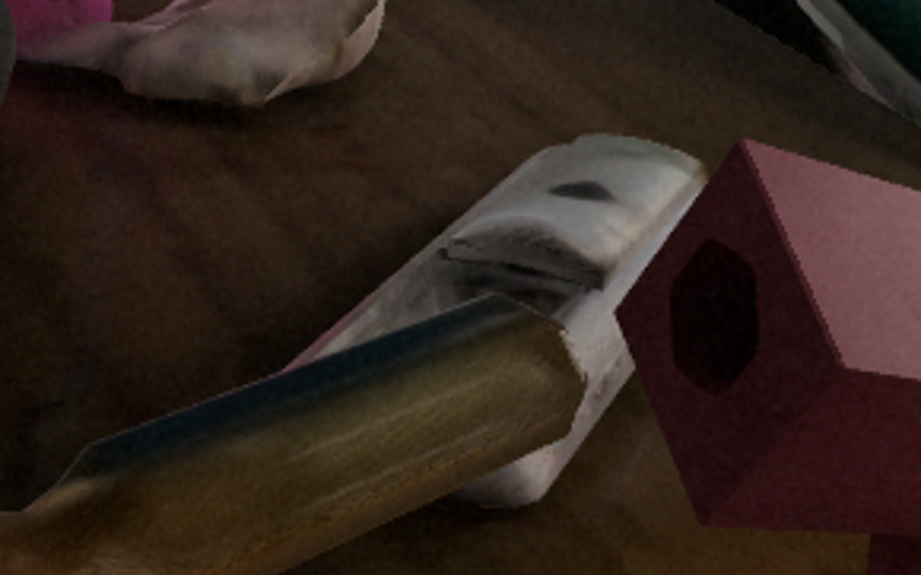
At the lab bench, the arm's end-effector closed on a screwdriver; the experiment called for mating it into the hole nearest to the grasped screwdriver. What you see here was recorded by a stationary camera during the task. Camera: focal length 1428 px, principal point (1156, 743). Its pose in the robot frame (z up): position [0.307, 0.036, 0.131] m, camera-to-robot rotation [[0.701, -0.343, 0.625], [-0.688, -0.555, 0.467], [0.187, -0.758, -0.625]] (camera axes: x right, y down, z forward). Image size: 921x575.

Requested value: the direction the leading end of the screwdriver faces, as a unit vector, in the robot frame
[0.97, 0.23, 0.09]
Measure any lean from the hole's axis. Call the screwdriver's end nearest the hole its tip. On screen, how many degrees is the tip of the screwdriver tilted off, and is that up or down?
26.5°, up
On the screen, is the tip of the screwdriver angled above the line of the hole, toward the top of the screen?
Yes
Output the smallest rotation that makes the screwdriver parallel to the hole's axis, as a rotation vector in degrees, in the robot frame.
[-4, 23, -13]
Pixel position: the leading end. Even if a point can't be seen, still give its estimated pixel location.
(555, 355)
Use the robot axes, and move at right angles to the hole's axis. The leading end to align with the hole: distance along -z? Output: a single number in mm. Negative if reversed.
-4.8
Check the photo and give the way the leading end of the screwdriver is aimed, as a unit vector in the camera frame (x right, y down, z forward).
[0.54, -0.53, 0.66]
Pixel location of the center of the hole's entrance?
(712, 318)
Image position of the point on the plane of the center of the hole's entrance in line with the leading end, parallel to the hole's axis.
(717, 378)
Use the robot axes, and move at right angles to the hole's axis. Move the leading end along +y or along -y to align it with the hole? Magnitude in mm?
3.4 mm +y
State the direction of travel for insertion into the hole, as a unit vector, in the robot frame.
[0.95, 0.00, -0.32]
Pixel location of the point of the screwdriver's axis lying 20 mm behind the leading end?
(359, 438)
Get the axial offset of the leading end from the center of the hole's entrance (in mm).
17.7
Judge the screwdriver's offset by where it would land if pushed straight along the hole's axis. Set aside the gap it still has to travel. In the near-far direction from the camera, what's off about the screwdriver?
It's too near the camera.
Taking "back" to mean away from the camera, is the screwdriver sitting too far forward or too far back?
too far forward
